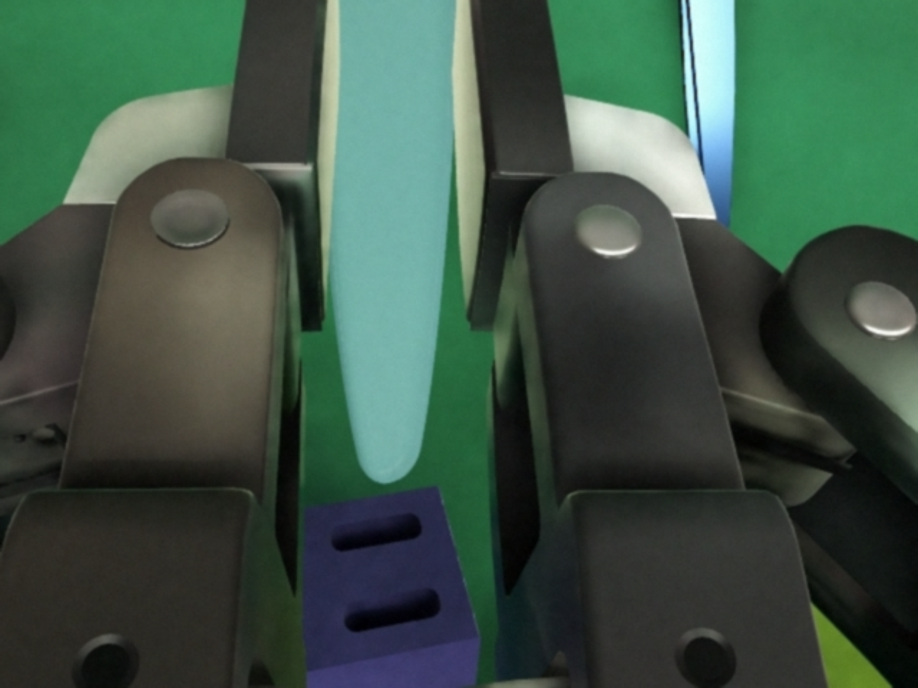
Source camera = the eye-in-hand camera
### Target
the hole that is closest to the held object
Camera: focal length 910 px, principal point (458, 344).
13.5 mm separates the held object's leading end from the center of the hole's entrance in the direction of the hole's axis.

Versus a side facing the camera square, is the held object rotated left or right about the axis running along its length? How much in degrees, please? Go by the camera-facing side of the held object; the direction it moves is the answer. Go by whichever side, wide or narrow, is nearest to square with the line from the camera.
right, 24.1 degrees
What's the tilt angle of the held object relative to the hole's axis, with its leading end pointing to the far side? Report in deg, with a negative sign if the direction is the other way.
-10.9
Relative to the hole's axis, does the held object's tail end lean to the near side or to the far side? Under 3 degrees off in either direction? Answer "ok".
far side
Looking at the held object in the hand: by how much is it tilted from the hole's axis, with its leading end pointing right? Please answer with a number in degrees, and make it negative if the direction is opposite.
-0.8
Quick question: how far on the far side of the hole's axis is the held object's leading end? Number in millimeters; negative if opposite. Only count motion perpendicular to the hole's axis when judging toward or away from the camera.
0
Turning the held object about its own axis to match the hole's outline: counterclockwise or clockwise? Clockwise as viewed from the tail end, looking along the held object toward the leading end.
clockwise
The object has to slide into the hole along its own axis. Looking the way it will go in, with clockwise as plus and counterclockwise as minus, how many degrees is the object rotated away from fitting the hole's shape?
-14.0°
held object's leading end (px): (389, 479)
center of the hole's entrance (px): (376, 531)
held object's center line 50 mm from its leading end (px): (388, 168)
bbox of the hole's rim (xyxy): [330, 513, 421, 550]
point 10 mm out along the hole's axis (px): (374, 494)
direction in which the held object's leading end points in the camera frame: [-0.04, 0.84, 0.55]
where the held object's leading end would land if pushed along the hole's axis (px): (390, 530)
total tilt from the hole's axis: 10.9 degrees
